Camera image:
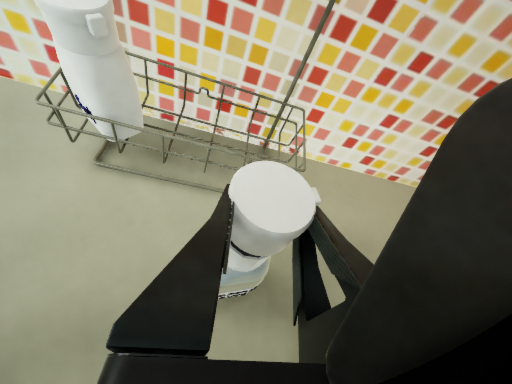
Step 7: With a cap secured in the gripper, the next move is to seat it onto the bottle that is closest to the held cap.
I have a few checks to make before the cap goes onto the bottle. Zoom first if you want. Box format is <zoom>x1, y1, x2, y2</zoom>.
<zoom>220, 180, 350, 310</zoom>
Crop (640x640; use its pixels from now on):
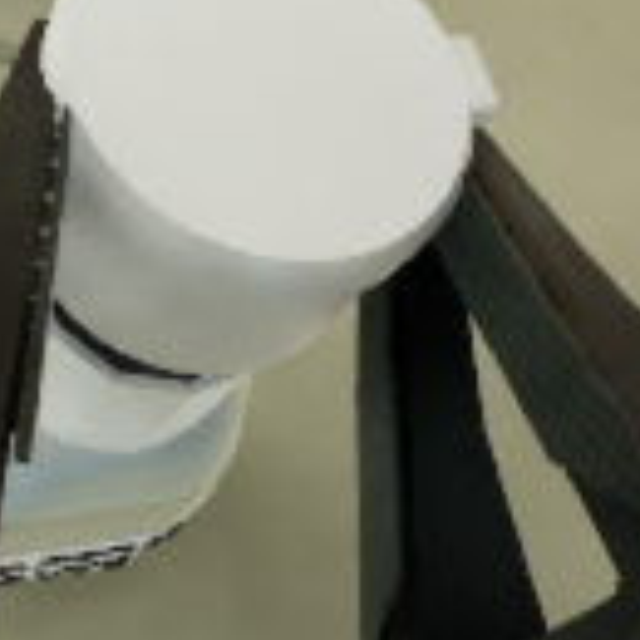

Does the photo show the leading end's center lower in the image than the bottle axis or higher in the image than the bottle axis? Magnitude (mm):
Higher, 2 mm

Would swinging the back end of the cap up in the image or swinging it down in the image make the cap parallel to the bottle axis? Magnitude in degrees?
Down, 1 degree

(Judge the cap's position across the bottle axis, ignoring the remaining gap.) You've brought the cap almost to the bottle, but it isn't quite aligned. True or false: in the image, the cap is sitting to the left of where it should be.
False

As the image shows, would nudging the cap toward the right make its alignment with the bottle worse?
Yes

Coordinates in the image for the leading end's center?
x=192, y=205

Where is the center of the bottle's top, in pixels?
x=161, y=248

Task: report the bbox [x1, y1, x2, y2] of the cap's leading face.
[17, 60, 356, 377]

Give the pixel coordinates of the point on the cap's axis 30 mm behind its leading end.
x=269, y=70

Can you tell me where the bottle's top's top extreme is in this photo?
x=162, y=124

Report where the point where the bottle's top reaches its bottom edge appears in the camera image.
x=160, y=393

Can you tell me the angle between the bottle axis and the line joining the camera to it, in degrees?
29 degrees

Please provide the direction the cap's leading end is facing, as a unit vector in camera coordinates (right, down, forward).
[-0.25, 0.56, 0.79]

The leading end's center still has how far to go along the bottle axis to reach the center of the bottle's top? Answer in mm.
8 mm

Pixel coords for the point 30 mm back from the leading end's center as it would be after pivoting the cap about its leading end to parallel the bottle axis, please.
x=284, y=74

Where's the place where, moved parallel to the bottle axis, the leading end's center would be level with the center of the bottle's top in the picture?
x=172, y=233
